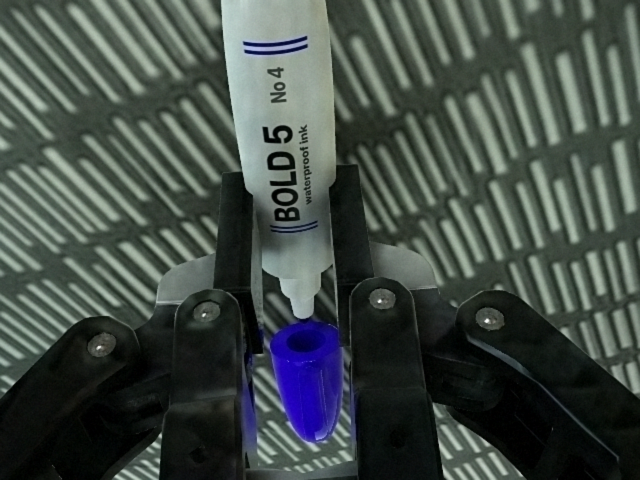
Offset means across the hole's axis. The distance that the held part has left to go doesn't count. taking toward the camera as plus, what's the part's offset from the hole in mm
-3.7 mm
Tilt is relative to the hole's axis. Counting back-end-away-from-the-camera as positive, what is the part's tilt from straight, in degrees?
-13 degrees
